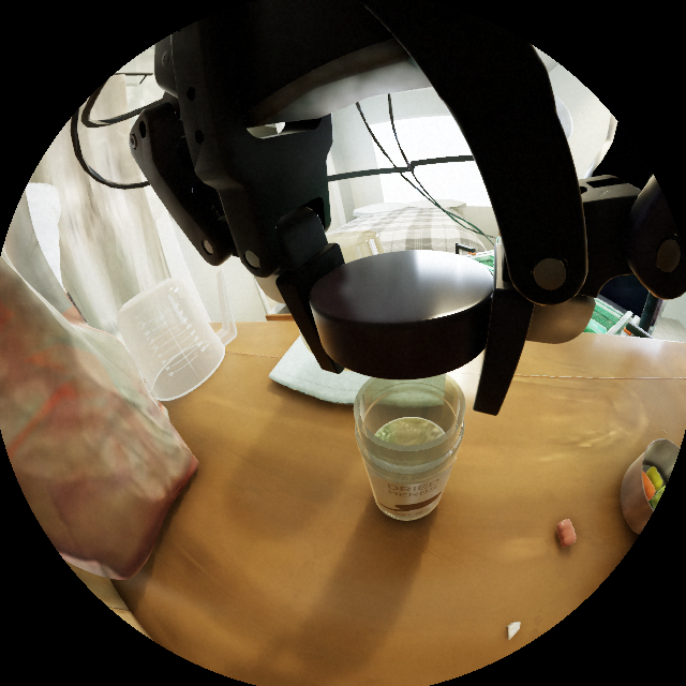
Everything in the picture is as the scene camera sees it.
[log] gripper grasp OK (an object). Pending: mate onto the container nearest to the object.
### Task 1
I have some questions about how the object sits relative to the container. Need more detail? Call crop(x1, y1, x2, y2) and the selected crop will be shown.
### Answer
crop(250, 240, 560, 550)
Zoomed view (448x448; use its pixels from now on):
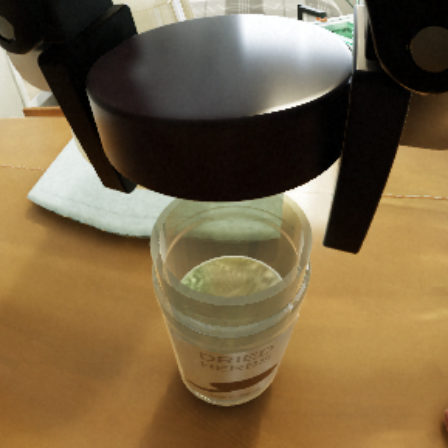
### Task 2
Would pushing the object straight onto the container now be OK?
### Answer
Yes. It's lined up and straight, so guide it straight on.
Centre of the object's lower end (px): (225, 113)
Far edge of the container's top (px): (229, 179)
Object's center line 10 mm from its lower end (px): (220, 61)
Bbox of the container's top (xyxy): [150, 179, 312, 306]
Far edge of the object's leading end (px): (221, 65)
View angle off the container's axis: 40°
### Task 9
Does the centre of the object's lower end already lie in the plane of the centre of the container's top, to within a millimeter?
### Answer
No
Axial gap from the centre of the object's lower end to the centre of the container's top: 32 mm
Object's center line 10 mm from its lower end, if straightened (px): (220, 61)
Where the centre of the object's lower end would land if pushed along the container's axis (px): (230, 233)
